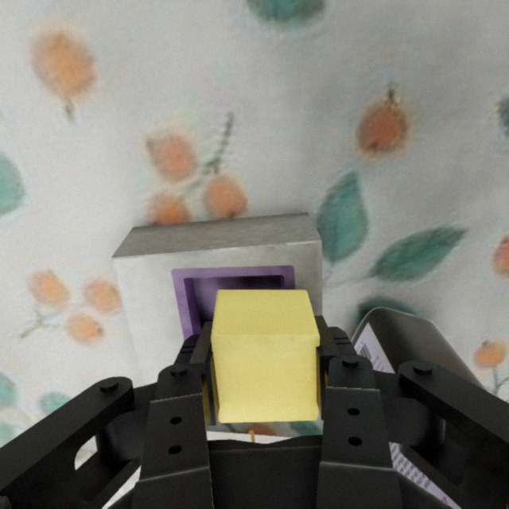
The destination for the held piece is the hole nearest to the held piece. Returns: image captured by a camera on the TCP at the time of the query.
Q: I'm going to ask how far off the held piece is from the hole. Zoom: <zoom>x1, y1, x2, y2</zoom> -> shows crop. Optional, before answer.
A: <zoom>110, 220, 340, 450</zoom>
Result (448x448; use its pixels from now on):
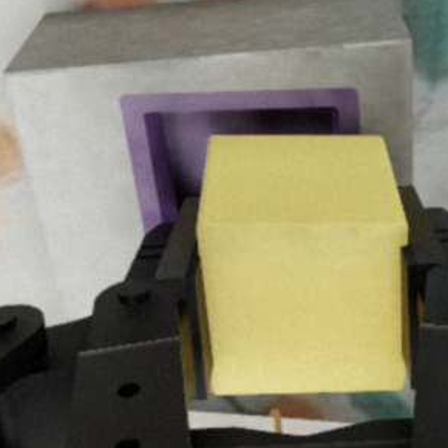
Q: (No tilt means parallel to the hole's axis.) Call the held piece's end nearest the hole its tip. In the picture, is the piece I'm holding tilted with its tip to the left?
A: No
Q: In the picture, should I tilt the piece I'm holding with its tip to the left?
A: Yes
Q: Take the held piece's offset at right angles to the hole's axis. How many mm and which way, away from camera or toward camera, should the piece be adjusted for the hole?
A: 3 mm toward the camera.
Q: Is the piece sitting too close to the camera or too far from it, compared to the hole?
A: Too far
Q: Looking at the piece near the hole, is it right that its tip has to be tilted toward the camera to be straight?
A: Yes
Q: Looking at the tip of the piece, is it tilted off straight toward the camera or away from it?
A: Away
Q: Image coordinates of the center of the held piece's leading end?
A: (300, 210)
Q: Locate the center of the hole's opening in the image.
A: (250, 191)
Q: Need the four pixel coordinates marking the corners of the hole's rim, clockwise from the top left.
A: (143, 114), (338, 97), (346, 260), (171, 275)
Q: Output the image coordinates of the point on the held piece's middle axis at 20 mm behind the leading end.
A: (302, 266)
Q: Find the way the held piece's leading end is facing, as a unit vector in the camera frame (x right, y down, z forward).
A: [0.00, -0.35, 0.94]
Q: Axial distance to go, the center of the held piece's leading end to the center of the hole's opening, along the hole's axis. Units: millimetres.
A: 3 mm
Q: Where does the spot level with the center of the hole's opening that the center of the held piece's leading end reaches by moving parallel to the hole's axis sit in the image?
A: (299, 201)
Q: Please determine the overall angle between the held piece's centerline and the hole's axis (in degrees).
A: 5
